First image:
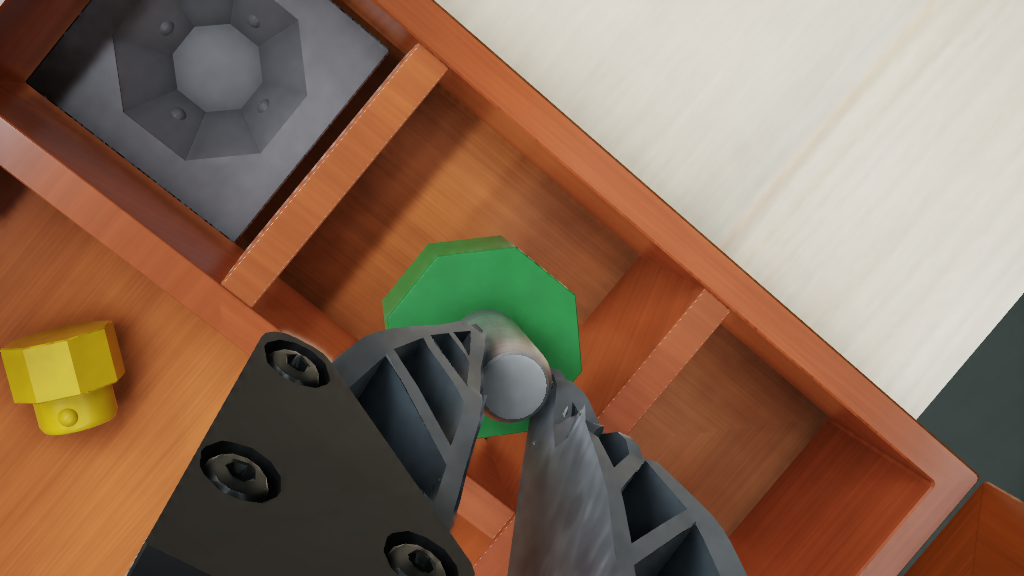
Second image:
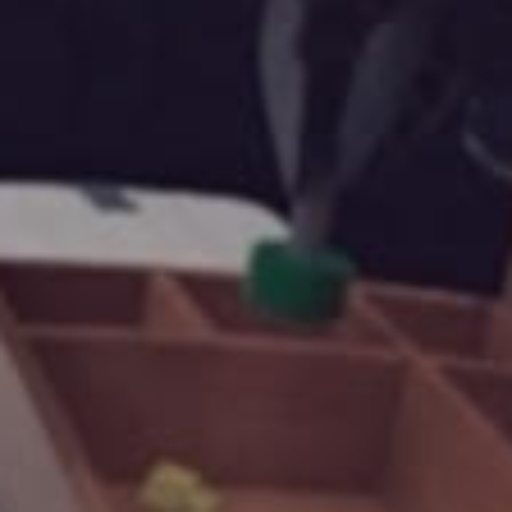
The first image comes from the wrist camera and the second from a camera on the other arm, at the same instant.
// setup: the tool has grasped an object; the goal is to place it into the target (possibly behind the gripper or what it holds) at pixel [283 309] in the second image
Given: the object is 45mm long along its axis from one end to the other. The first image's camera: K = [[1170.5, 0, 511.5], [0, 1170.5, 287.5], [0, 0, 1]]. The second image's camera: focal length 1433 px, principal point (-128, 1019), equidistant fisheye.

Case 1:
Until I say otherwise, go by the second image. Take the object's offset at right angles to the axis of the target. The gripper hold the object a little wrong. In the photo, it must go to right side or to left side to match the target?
Left side
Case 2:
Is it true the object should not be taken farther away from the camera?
No
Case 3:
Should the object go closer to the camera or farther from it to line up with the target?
Farther
